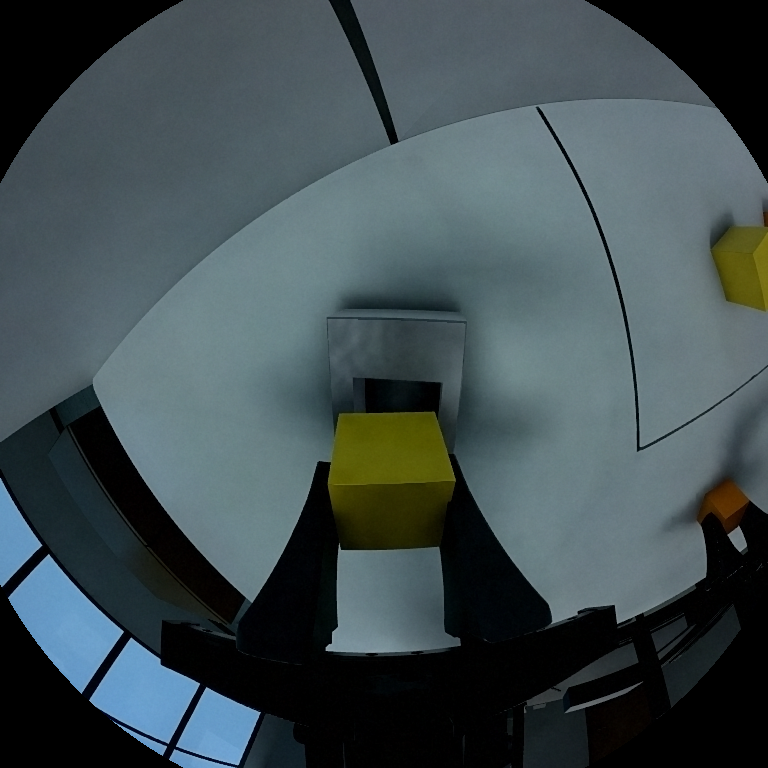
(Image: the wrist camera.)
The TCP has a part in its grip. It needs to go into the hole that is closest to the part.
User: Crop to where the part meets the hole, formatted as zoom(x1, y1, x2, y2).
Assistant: zoom(310, 320, 560, 570)
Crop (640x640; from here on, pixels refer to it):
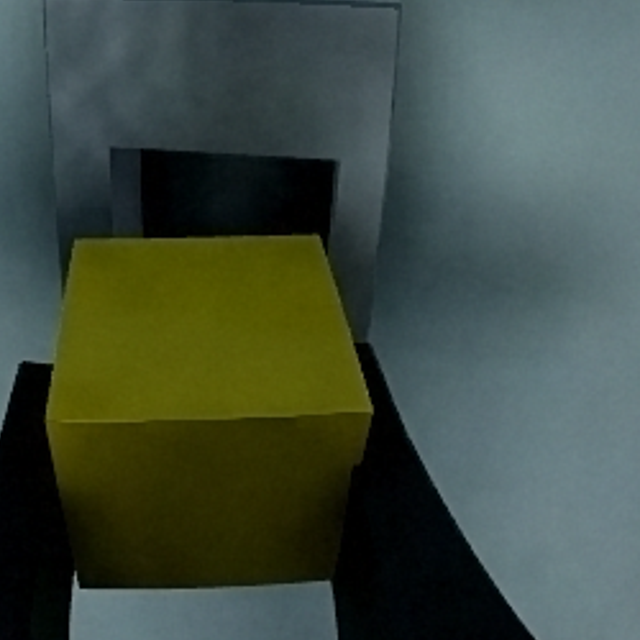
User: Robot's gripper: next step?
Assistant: Tilt the part's back end 12° to the left and 4° toward the viewer, pivoting on its leading end. Shift the part 8.4 mm toward the viewer. Then slide it straight in.
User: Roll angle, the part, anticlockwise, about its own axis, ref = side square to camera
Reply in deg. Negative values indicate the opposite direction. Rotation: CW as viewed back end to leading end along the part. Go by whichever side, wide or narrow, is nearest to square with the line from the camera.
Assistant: -3
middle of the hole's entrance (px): [220, 257]
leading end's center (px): [197, 331]
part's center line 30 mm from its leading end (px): [205, 462]
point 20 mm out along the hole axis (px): [204, 315]
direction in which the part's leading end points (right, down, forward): [-0.03, -0.47, 0.88]
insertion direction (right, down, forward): [0.17, -0.36, 0.92]
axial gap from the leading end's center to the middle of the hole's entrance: 13.1 mm
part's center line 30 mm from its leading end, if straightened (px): [164, 444]
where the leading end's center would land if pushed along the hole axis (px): [208, 294]
